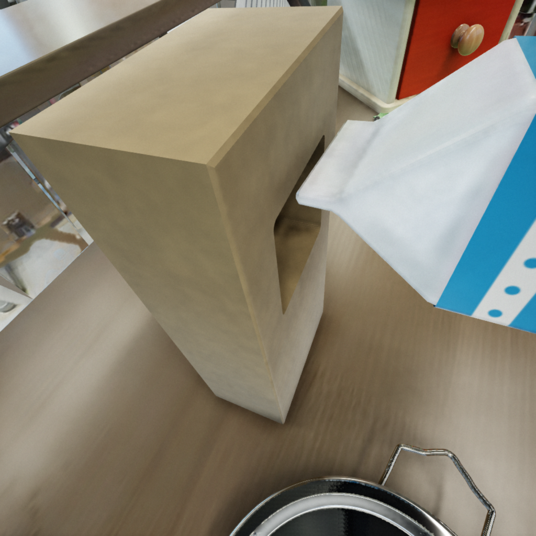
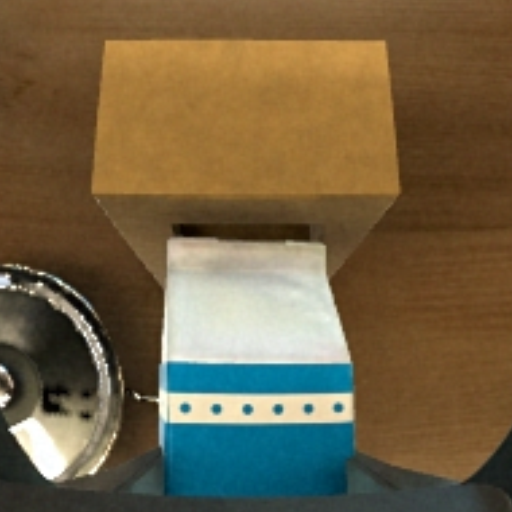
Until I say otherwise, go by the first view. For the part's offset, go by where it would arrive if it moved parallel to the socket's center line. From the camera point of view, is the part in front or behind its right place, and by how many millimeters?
In front, 16 mm
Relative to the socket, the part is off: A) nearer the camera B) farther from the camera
A
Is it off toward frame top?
Yes
